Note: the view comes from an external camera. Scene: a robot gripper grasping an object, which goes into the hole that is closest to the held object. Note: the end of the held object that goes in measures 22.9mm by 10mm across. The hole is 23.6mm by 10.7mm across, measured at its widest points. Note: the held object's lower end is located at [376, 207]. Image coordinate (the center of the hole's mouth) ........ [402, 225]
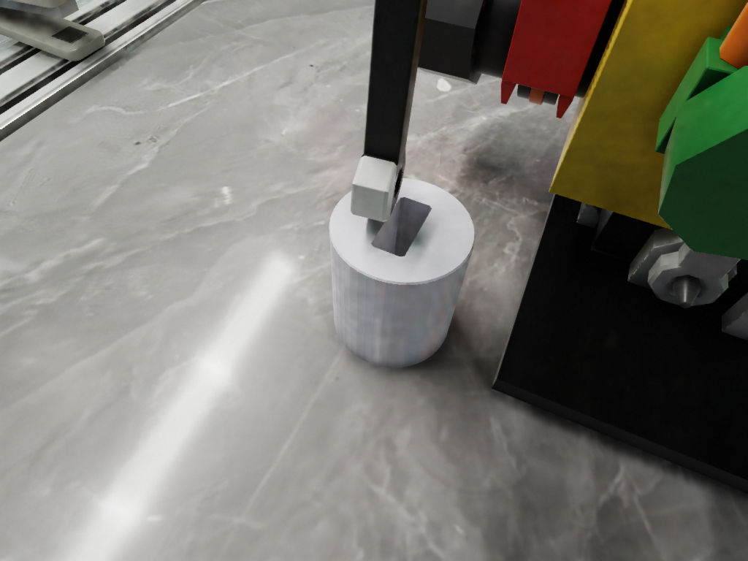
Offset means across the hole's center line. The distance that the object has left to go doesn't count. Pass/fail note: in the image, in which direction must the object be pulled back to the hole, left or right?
Right
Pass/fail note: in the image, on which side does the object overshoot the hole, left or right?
Left
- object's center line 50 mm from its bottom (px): [396, 29]
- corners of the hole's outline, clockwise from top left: [401, 196], [432, 206], [403, 258], [369, 245]
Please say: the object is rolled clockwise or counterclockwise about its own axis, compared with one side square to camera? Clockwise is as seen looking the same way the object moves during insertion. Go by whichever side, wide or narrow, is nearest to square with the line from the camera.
clockwise
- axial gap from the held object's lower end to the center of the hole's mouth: 4.2 mm
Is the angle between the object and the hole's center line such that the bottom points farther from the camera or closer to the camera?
closer
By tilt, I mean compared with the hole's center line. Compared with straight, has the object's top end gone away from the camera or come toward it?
Away
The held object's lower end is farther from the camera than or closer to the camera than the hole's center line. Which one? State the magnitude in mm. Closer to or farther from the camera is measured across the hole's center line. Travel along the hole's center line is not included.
farther, 2.3 mm
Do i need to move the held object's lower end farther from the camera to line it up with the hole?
no
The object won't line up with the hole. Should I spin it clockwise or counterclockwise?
Spin it 8.9° clockwise.
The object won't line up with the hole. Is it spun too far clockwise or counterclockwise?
It's spun 8.9° too far counterclockwise.
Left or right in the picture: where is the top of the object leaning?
Right
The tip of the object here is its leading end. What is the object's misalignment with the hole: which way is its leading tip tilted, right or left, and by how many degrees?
Left, 2.2 degrees
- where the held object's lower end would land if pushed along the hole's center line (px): [376, 217]
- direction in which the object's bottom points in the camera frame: [-0.08, 0.68, 0.73]
